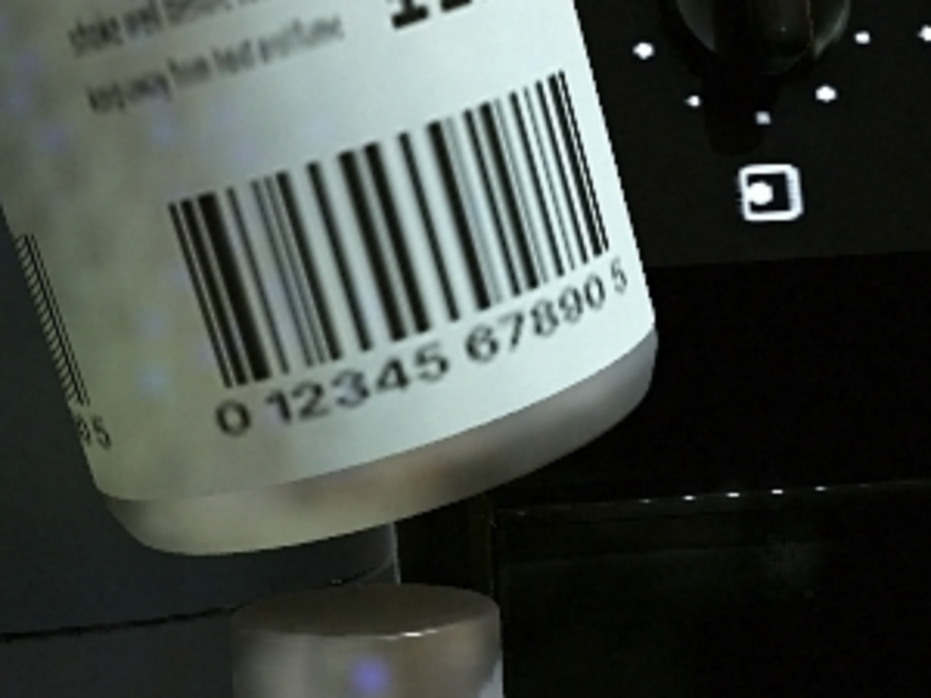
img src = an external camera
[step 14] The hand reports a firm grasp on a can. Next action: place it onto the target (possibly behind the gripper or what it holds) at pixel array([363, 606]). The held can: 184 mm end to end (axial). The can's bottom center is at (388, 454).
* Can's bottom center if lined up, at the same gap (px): (355, 449)
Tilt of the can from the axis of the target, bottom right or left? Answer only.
Right
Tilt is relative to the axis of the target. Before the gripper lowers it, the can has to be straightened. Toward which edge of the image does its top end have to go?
Right
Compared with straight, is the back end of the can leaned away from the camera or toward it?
Toward the camera
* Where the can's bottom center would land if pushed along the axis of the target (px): (395, 615)
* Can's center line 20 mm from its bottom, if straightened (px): (377, 235)
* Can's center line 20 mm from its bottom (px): (326, 246)
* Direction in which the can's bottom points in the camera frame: [0.29, 0.92, 0.26]
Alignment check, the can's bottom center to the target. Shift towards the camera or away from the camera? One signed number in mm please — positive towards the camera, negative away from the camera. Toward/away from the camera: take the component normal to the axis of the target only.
-5.3
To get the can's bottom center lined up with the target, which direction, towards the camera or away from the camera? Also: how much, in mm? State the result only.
5.3 mm away
